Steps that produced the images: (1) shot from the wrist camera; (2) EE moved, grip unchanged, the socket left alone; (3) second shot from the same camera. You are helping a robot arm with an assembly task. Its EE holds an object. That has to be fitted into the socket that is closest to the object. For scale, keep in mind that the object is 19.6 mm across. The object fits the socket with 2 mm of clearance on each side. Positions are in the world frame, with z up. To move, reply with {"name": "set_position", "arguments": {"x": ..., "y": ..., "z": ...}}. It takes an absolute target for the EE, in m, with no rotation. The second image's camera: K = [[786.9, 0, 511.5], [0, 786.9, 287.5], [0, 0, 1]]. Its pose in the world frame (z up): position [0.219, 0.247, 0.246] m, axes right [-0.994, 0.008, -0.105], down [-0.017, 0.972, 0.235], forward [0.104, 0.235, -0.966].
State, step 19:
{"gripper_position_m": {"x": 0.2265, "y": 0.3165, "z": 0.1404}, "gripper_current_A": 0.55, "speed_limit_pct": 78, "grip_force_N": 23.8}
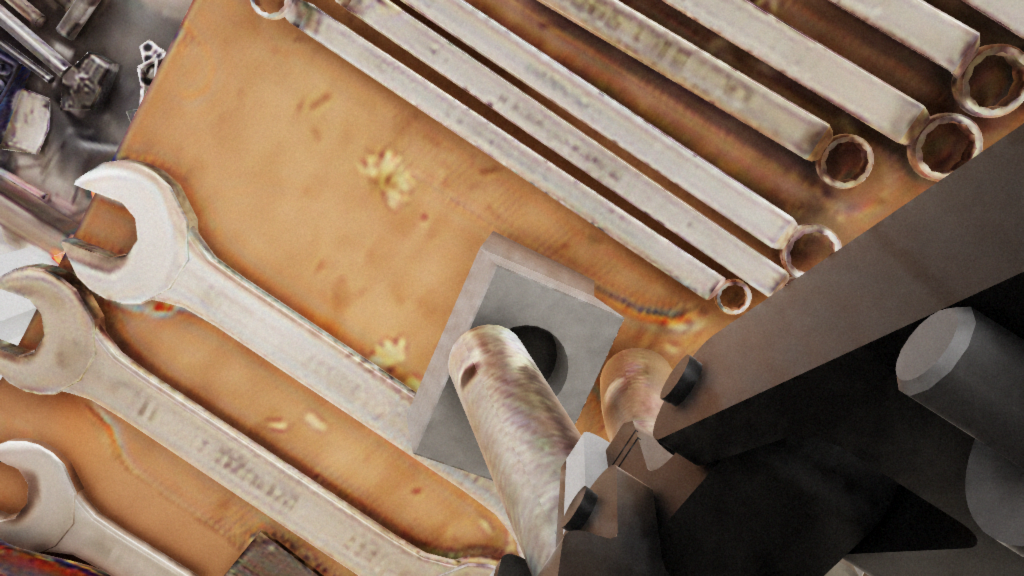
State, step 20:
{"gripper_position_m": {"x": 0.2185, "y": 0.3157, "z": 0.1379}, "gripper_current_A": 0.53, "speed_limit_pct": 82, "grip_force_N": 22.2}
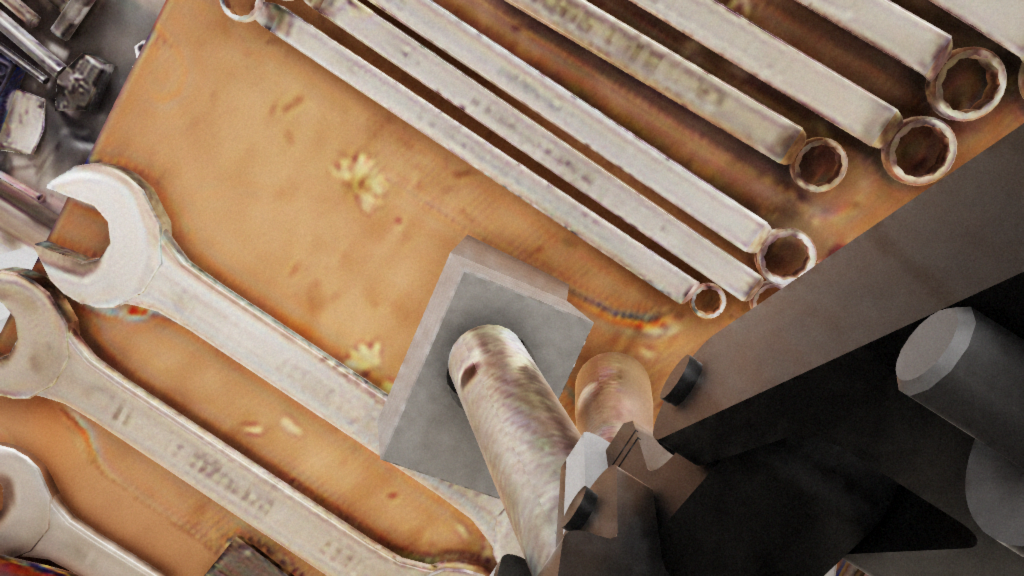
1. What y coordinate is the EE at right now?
0.3157 m
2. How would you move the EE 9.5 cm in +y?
{"name": "set_position", "arguments": {"x": 0.2185, "y": 0.4107, "z": 0.1379}}
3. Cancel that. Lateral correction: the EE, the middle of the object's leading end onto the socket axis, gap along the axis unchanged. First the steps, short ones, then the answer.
Now at {"x": 0.2185, "y": 0.3157, "z": 0.1379}
Move by {"x": -0.0020, "y": 0.0052, "z": -0.0004}
x: 0.2185 - 0.0020 = 0.2165
y: 0.3157 + 0.0052 = 0.3209
z: 0.1379 - 0.0004 = 0.1375
=> {"name": "set_position", "arguments": {"x": 0.2165, "y": 0.3209, "z": 0.1375}}
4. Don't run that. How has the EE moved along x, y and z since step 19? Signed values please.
{"x": -0.0080, "y": -0.0008, "z": -0.0025}
